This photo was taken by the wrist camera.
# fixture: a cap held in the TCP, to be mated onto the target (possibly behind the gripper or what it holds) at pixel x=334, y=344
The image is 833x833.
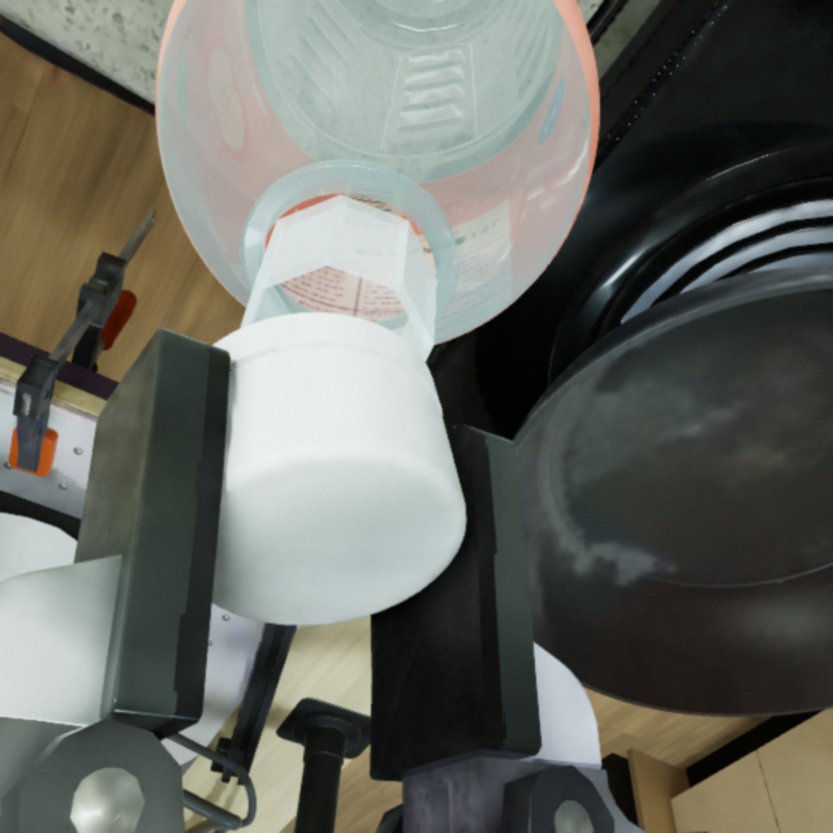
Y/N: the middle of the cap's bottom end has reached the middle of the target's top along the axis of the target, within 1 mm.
no
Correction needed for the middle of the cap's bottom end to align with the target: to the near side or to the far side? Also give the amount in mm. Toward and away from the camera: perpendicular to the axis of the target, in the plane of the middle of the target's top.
1.9 mm to the near side
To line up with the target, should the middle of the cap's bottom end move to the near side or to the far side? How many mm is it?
1.9 mm to the near side
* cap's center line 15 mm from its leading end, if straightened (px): [289, 501]
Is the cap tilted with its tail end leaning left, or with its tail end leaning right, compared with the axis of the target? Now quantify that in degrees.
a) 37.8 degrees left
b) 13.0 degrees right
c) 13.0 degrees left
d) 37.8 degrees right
b
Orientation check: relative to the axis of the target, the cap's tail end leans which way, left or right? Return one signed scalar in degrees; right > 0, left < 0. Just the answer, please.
13.0
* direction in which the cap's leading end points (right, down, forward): [-0.17, -0.69, 0.70]
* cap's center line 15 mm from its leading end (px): [319, 510]
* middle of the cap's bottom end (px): [308, 413]
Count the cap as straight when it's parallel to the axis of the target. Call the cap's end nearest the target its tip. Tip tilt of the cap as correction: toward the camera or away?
As correction, the tip should be tilted 3.0° away from the camera.
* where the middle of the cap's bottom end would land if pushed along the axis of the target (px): [321, 353]
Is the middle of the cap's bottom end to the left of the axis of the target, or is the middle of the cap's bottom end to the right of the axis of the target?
left
